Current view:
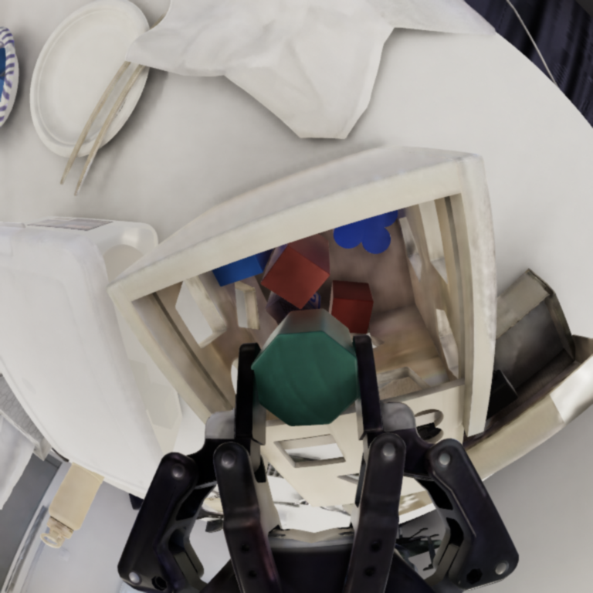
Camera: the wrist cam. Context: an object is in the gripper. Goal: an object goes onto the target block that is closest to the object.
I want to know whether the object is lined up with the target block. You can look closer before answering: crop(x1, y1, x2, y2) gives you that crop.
crop(100, 150, 430, 480)
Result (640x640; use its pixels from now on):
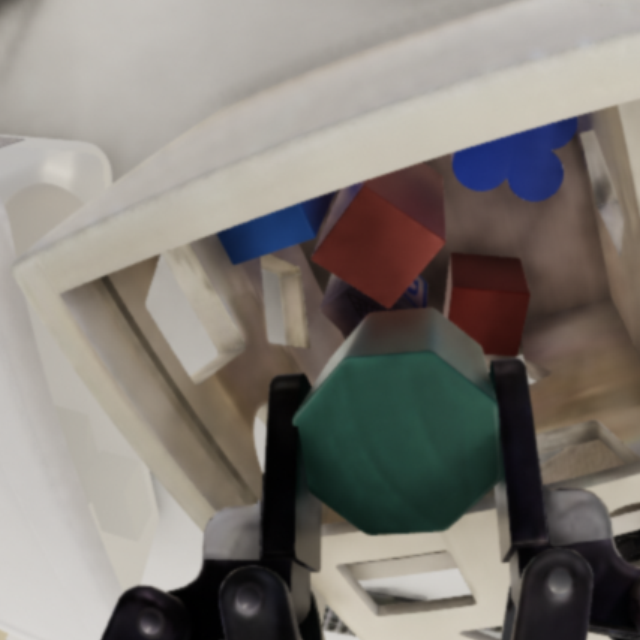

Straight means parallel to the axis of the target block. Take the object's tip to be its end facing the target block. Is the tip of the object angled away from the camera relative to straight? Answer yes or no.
yes

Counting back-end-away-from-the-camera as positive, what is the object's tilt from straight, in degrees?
-20.3 degrees

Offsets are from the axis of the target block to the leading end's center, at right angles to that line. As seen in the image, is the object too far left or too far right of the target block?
Too far right

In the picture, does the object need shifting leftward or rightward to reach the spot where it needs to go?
It needs shifting leftward.
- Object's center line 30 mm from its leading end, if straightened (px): (401, 472)
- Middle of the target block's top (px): (376, 251)

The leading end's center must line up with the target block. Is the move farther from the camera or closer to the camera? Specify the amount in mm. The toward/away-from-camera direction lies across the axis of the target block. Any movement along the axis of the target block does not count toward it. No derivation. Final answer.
Closer, 15.8 mm

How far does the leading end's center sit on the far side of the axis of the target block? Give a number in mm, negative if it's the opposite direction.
+15.8
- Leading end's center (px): (408, 383)
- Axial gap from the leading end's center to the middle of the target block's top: 39.1 mm
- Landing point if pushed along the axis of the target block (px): (414, 302)

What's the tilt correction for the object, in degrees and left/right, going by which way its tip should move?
2.9° left

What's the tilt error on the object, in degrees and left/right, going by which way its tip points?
2.9° right
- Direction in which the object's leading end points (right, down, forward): [0.10, -0.16, 0.98]
